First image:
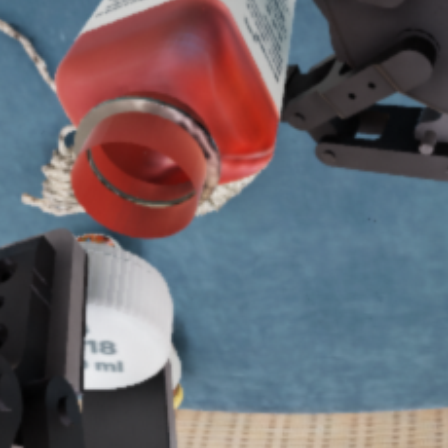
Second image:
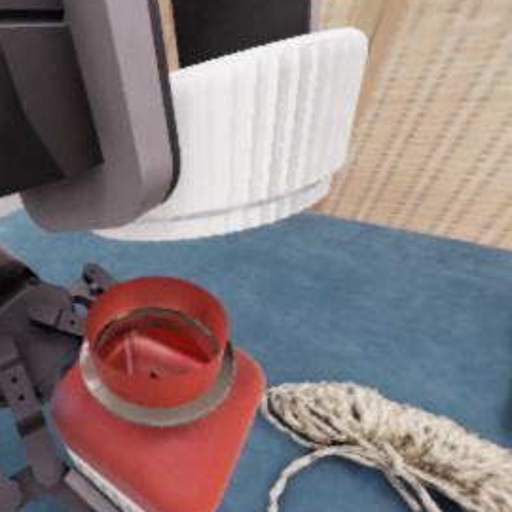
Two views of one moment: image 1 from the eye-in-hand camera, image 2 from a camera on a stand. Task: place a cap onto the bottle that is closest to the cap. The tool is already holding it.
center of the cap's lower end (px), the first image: [88, 291]
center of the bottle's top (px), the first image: [145, 162]
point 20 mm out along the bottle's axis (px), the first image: [125, 211]
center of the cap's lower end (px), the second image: [189, 200]
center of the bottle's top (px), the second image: [153, 350]
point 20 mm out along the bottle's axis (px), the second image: [151, 297]
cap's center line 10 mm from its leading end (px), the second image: [187, 137]
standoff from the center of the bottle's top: 42.6 mm
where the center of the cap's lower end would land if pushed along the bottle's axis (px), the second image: [178, 347]
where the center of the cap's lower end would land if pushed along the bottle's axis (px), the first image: [135, 177]

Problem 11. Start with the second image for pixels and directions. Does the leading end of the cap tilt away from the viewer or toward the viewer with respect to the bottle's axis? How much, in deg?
9.8 degrees toward

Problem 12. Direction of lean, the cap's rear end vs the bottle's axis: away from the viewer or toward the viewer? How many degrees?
9.8 degrees away

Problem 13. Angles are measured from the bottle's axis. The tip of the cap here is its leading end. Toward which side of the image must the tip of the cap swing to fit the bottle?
Left

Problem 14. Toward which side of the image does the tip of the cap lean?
Right

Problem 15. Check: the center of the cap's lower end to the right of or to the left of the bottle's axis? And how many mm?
6.9 mm right

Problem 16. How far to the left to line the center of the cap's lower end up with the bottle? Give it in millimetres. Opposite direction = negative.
+6.9

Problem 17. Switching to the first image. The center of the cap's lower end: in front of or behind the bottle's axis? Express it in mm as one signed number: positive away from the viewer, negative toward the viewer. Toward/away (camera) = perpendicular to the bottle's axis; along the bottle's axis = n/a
+7.0

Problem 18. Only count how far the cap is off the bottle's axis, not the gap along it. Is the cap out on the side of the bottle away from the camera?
Yes

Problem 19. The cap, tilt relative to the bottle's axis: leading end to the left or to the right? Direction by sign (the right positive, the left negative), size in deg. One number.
-11.1

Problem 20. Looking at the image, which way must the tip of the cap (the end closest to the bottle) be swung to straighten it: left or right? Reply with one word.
right
